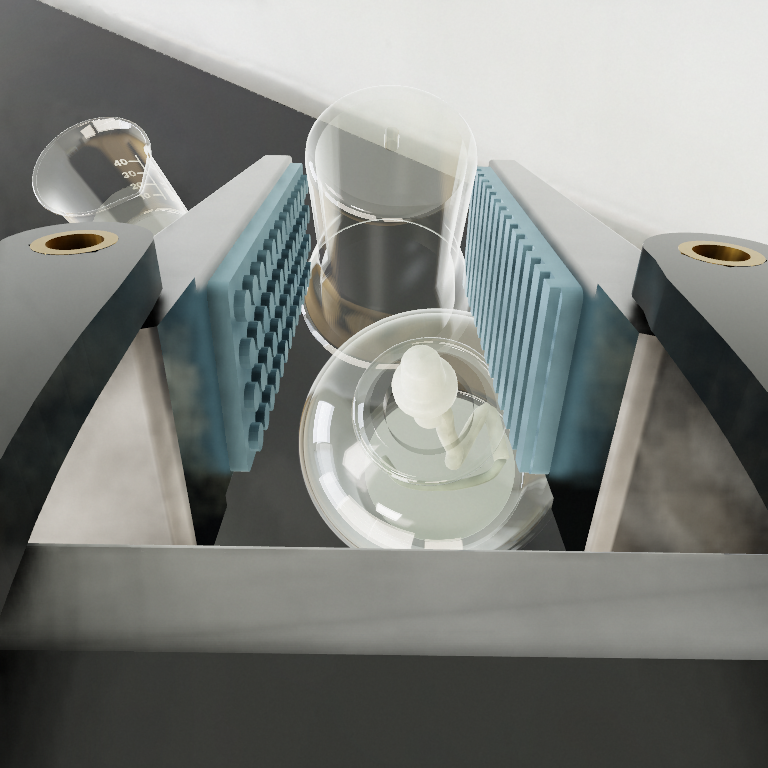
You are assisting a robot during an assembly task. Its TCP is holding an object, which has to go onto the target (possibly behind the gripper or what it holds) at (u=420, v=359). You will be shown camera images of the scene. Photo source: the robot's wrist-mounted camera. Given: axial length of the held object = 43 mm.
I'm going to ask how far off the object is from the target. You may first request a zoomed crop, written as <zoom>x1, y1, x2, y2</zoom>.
<zoom>270, 180, 510, 420</zoom>
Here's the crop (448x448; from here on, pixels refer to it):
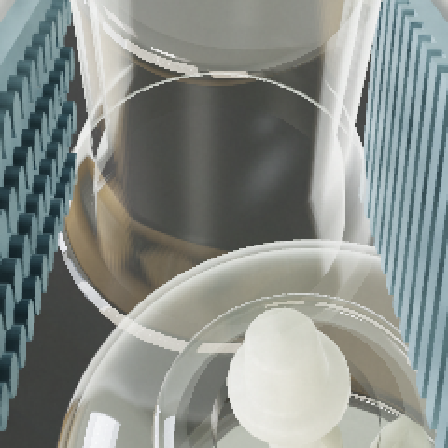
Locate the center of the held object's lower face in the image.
(218,210)
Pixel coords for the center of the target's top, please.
(280,335)
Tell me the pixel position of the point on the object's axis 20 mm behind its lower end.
(221,98)
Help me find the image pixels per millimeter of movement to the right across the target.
7.5
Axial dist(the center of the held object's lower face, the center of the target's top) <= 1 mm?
No
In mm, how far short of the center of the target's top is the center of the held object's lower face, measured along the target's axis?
33 mm
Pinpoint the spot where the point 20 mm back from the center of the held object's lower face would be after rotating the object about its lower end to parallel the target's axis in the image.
(192,98)
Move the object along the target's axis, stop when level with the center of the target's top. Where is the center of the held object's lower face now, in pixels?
(248,337)
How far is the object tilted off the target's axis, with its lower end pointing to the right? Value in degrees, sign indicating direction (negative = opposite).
-8
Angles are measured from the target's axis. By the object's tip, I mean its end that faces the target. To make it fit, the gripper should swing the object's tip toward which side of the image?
Right
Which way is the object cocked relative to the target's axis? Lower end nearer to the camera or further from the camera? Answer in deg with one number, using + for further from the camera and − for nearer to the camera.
2
